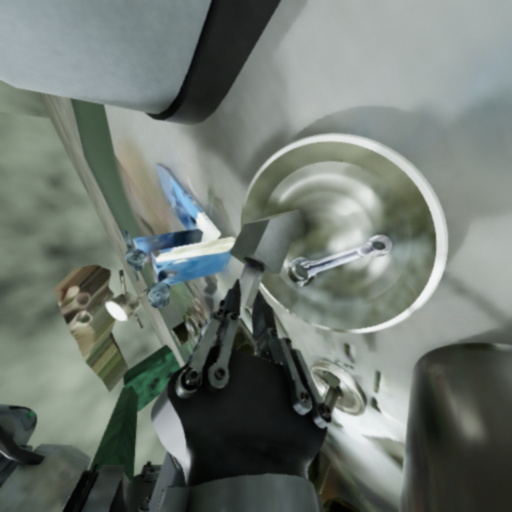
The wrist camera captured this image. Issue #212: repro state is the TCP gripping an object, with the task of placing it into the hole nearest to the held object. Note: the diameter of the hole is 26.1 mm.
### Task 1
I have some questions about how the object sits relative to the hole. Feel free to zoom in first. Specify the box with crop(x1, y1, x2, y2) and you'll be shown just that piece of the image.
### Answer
crop(200, 240, 300, 340)
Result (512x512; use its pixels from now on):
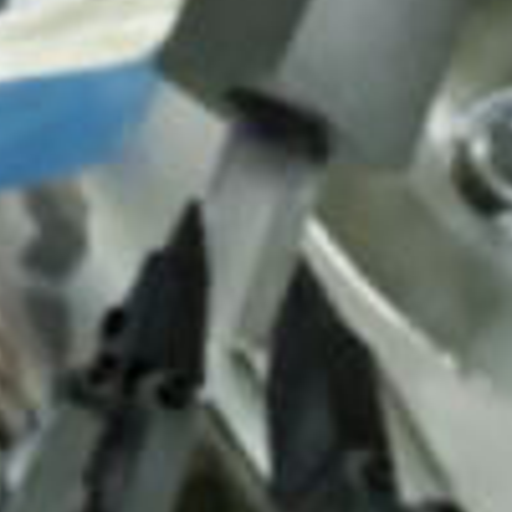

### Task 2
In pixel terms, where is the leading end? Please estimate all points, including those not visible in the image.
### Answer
(283, 133)

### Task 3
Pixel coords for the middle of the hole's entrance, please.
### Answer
(275, 116)

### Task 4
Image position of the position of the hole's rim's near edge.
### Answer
(281, 100)

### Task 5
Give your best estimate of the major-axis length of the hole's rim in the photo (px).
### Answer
115 px

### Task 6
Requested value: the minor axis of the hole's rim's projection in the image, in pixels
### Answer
32 px

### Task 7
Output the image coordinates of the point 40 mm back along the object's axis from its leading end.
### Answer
(221, 303)

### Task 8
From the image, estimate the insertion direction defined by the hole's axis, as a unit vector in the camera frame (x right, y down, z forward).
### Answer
[0.40, -0.86, 0.32]

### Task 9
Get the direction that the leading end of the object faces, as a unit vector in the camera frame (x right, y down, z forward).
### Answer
[0.33, -0.87, 0.36]

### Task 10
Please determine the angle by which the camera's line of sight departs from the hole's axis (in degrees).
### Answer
74°

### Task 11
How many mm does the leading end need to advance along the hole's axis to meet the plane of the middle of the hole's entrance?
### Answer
2.9 mm

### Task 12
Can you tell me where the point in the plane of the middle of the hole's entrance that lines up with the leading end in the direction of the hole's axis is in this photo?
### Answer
(288, 122)

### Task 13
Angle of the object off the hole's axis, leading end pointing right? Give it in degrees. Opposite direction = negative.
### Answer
-4
